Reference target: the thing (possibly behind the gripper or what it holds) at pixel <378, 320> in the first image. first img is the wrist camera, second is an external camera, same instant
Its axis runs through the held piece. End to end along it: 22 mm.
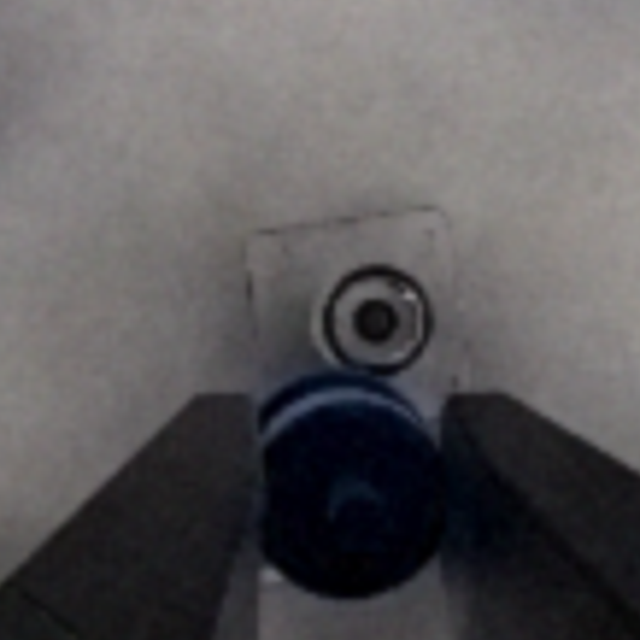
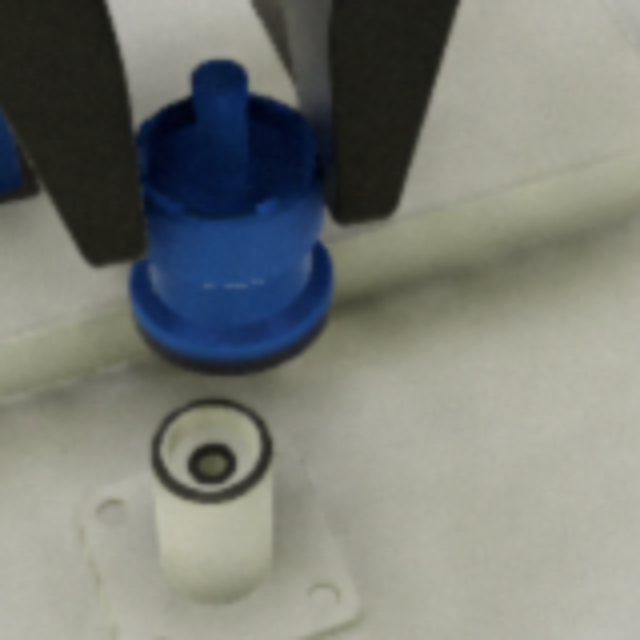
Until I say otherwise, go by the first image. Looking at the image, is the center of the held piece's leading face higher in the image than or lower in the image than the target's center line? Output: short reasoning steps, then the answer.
Leading end at (333, 462), target at (378, 320)
Gap along the axis ≈ 1.6 mm
Pushed straight on, it lands at (331, 460)
Its miss has a component of 139.7 px down in the image
Scale that way ≈ 13.21 px/mm
Offset = 139.7 / 13.21 = 10.6 mm
So: Lower
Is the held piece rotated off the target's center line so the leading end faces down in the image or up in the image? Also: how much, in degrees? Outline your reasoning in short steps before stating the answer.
Leading end at (333, 462)
20 mm back along its center line: (358, 518)
If it were straight, that would be at (357, 484)
The difference has a component of 34.6 px down in the image
At about 15.82 px/mm, that's 34.6 / 15.82 = 2.2 mm
Its tail end leans asin(2.2 / 20) = 6° that way, so its leading end points up in the image
So: Up, 6°
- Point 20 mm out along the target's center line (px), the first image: (410, 316)
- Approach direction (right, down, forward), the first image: [-0.01, 0.10, 0.99]
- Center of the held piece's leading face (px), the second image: (233, 302)
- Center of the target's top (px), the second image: (211, 446)
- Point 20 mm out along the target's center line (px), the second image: (202, 273)
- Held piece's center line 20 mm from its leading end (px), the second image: (220, 98)
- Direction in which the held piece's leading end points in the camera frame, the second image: [-0.04, 0.75, 0.66]
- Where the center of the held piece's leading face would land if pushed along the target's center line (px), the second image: (233, 315)
